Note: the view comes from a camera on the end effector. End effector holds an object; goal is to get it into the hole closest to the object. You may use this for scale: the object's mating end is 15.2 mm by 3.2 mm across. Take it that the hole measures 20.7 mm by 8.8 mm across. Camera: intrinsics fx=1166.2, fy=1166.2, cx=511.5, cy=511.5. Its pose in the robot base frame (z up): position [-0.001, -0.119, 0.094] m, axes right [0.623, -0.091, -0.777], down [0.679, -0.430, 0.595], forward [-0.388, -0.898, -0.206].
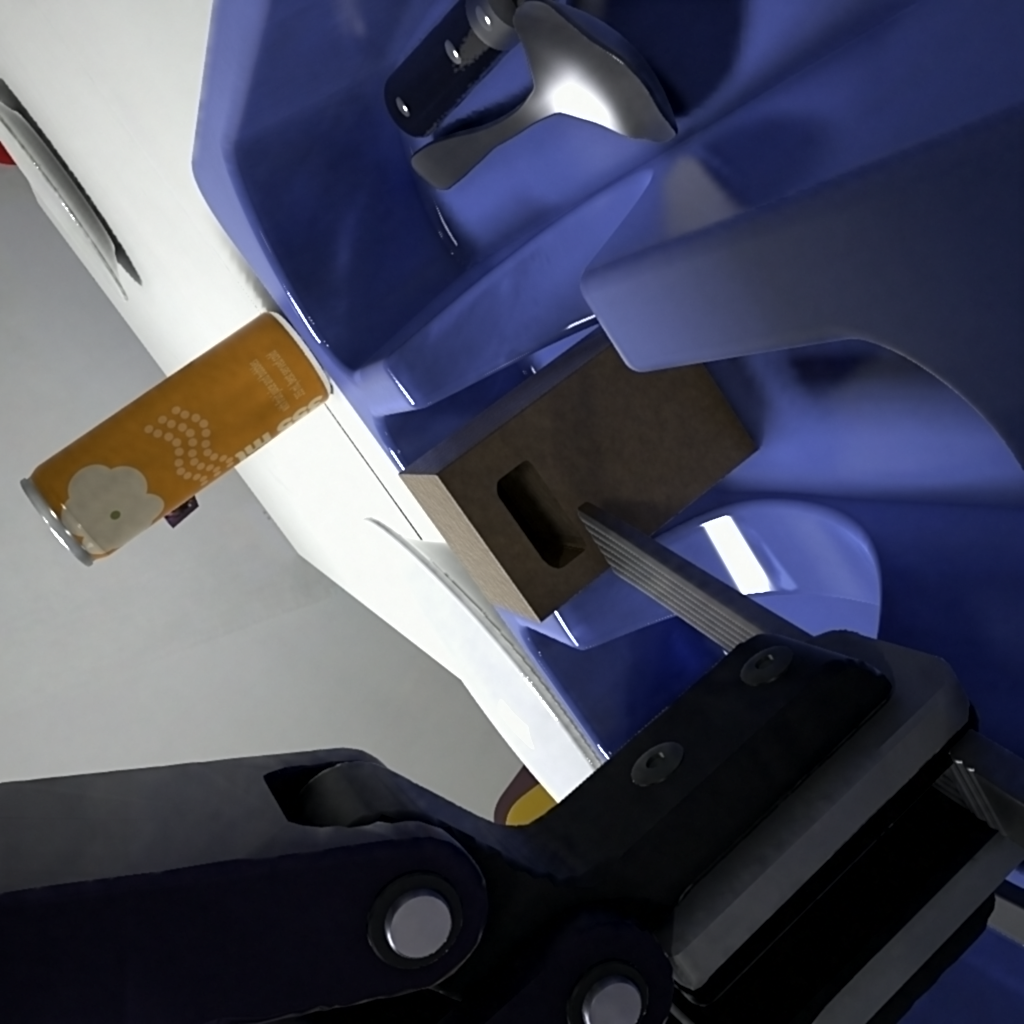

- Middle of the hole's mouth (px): (540, 516)
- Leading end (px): (600, 537)
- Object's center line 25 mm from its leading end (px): (648, 568)
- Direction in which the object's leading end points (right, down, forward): [-0.24, -0.18, 0.96]
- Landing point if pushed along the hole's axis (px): (581, 534)
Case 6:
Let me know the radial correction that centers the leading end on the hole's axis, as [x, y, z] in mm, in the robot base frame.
[-6.2, 4.3, 4.5]
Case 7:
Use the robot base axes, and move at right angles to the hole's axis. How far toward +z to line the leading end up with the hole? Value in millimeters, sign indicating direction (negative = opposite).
+4.5
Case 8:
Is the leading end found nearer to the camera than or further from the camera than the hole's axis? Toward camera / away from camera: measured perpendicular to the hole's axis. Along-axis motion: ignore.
Further
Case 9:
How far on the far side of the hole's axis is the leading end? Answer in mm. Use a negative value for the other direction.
+8.5
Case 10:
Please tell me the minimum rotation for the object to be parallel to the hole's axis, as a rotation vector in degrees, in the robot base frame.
[-6, 4, 5]
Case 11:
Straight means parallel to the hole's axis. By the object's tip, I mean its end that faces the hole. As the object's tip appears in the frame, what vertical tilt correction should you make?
Tip tilted down
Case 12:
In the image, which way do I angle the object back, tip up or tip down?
Tip down
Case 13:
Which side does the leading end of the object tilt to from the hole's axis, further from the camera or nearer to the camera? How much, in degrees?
1 deg further
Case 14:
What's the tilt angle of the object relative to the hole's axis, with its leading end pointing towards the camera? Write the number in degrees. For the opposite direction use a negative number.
-1
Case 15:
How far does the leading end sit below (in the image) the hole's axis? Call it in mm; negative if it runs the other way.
+2.3
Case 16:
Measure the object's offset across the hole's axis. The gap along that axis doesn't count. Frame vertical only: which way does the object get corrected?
Toward the top
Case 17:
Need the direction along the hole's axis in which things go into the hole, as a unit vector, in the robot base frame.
[-0.57, -0.82, 0.00]
